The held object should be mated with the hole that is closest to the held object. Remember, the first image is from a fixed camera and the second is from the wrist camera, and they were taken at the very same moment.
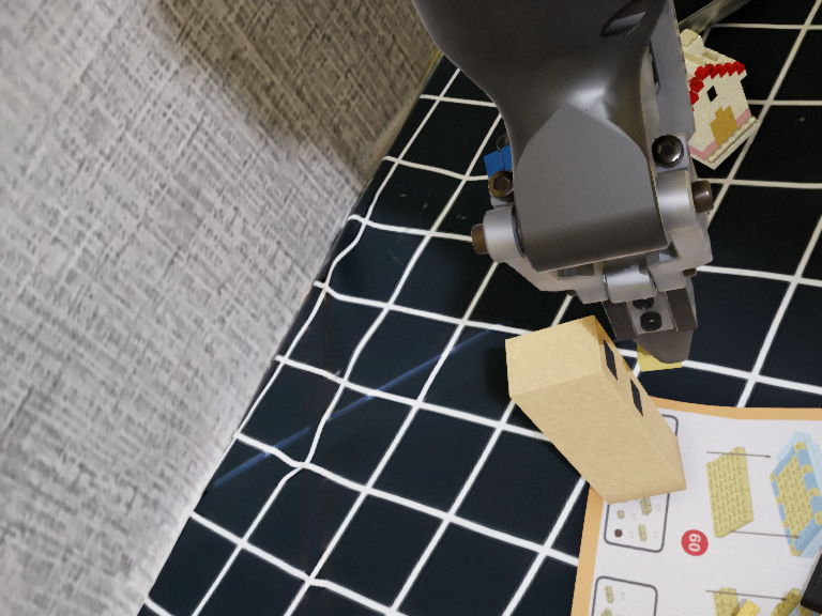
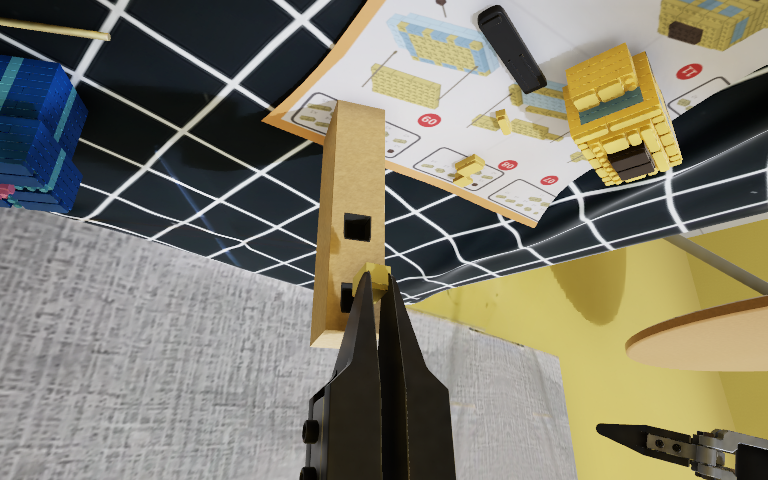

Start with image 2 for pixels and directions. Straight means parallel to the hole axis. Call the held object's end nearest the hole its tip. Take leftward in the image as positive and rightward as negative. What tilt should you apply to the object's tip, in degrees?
-6°

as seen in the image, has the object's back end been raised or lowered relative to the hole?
it's been raised.

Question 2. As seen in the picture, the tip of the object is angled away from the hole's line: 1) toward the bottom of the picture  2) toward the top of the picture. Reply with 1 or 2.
1
